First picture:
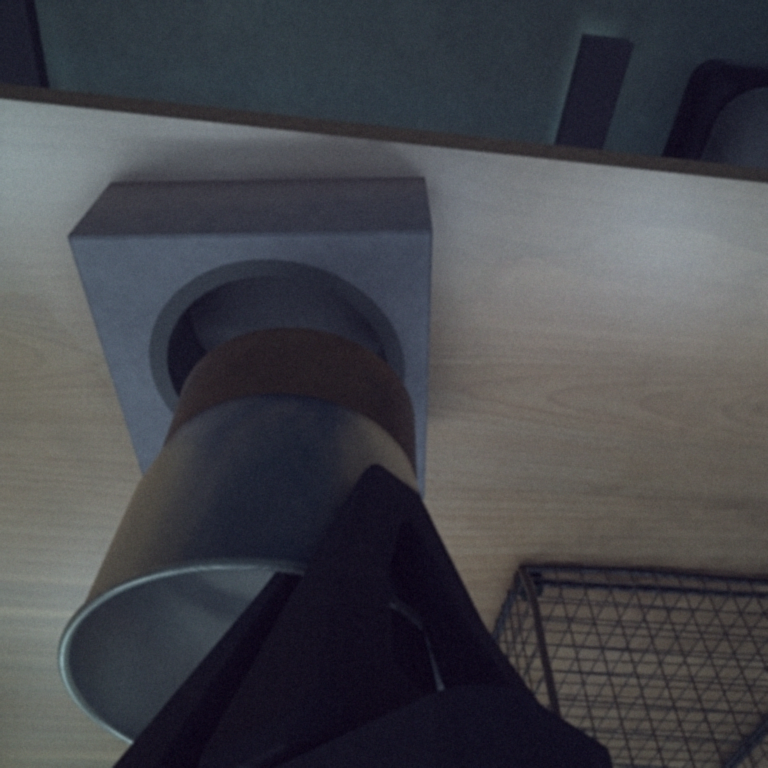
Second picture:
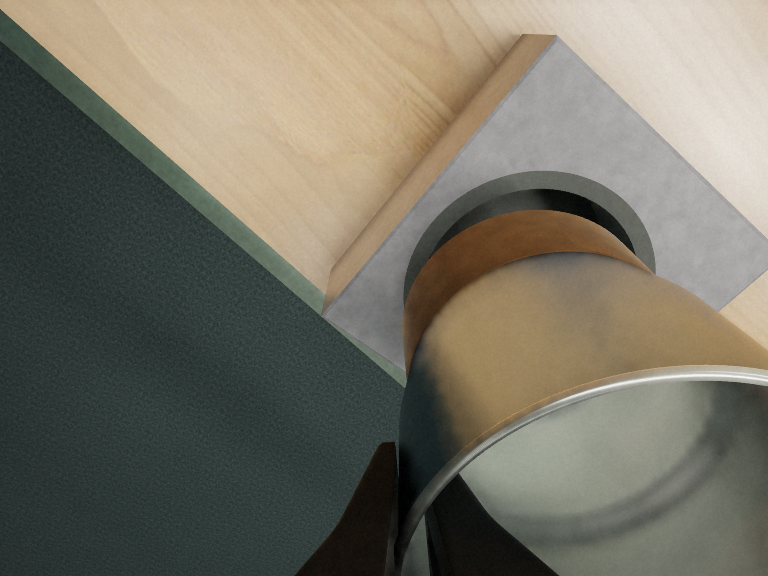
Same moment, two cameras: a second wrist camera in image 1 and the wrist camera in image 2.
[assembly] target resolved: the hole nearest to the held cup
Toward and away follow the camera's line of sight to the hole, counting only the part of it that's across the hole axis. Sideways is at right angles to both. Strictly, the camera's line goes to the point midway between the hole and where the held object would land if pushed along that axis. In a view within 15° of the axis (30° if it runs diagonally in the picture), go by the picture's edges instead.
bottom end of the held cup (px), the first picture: [298, 424]
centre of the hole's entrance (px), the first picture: [278, 373]
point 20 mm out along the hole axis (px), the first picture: [271, 412]
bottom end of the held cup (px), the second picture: [522, 325]
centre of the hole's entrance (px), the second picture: [528, 295]
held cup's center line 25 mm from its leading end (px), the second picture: [546, 375]
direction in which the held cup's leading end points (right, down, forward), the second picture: [-0.01, -0.43, 0.90]
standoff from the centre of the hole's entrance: 28.6 mm
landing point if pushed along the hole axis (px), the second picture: [503, 284]
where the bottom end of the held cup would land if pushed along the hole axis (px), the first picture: [306, 367]

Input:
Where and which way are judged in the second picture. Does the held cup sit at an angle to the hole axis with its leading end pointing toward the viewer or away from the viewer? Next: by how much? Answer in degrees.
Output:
0°

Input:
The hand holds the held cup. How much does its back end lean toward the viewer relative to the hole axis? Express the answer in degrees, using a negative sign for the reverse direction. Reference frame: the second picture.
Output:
0

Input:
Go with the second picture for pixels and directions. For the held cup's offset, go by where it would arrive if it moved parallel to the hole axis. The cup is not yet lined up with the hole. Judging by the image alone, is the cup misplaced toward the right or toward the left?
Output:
Toward the left

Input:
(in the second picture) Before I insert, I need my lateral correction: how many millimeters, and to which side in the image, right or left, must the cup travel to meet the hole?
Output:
5.7 mm, right

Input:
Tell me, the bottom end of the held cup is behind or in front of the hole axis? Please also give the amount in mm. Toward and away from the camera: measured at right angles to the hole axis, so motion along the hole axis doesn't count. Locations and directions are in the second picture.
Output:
7.8 mm in front

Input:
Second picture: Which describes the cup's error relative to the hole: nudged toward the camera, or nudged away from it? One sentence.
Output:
It's nudged toward the camera.
